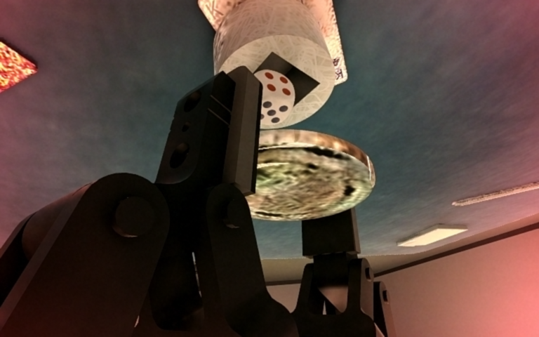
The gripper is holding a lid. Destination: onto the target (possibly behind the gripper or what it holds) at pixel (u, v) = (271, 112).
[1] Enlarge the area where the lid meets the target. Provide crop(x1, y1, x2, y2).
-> crop(150, 40, 390, 280)
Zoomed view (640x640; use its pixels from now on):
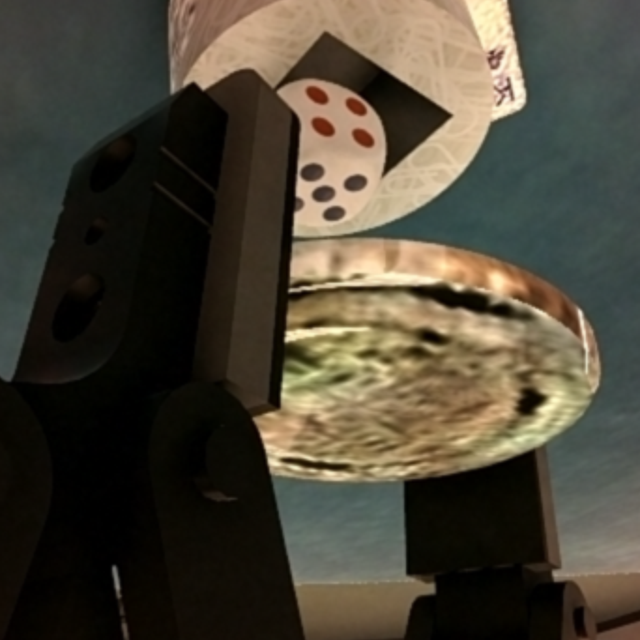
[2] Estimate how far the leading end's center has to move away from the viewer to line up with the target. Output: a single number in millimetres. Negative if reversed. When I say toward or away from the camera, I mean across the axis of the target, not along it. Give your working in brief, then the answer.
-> Leading end at (356, 379), target at (324, 193)
Gap along the axis ≈ 36.0 mm
Pushed straight on, it lands at (320, 177)
Its miss has a component of 16.4 px toward the viewer
Scale that way ≈ 4.33 px/mm
Offset = 16.4 / 4.33 = 3.8 mm
Answer: 3.8
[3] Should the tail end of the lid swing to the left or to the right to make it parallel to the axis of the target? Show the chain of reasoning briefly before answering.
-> Leading end at (356, 379)
10 mm back along its center line: (356, 451)
If it were straight, that would be at (368, 450)
The difference has a component of 12.6 px to the left
At about 8.02 px/mm, that's 12.6 / 8.02 = 1.6 mm
Its tail end leans asin(1.6 / 10) = 9° that way, so its leading end points to the right
Answer: right
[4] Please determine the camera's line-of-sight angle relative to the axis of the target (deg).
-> 48 deg
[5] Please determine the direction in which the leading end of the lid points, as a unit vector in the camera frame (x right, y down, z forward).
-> [0.03, -0.87, 0.50]
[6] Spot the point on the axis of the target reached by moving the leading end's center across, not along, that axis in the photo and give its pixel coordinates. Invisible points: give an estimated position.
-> (359, 392)
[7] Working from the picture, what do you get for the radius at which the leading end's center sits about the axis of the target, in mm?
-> 3.8 mm
